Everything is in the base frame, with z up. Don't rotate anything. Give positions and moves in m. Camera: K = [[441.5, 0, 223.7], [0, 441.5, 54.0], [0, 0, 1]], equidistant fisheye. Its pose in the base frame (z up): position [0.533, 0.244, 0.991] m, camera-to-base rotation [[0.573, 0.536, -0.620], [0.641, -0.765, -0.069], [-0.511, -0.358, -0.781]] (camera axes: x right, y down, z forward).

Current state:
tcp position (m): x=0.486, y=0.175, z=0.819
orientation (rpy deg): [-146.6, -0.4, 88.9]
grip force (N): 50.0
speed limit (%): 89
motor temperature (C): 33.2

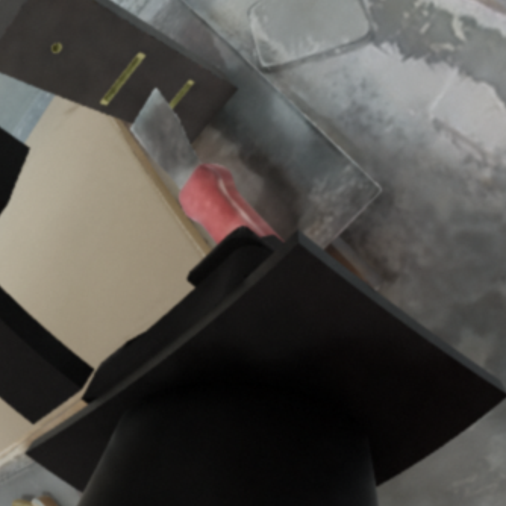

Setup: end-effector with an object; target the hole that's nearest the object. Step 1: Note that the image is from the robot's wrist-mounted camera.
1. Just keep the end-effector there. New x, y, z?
x=0.486, y=0.175, z=0.819
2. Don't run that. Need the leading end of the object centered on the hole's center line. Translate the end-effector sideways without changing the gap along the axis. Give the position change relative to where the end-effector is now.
x=0.000, y=0.001, z=0.003
